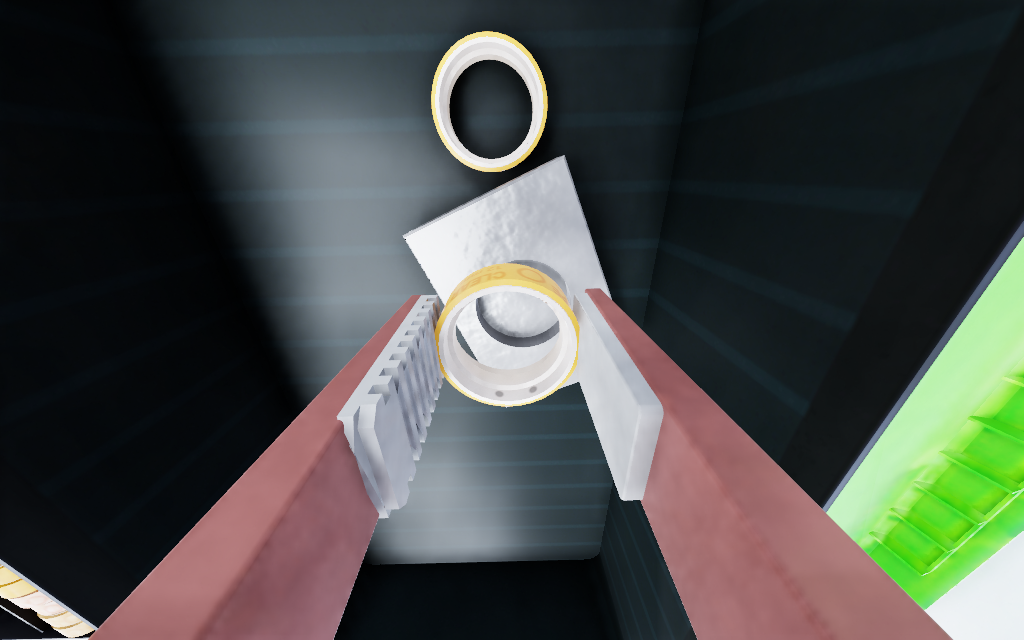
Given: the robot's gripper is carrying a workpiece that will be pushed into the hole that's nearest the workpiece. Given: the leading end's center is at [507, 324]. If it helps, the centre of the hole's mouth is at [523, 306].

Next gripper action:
Shift the workpiece 5 mm to the right and 8 mm further from the camera. Then guide it straight in.
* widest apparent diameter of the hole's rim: 95 px
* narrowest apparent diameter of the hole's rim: 87 px
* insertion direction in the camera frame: [-0.01, -0.44, 0.90]
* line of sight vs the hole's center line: 24°
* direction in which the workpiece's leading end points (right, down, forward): [-0.02, -0.44, 0.90]
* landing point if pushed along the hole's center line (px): [507, 286]
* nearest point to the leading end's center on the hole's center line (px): [528, 350]
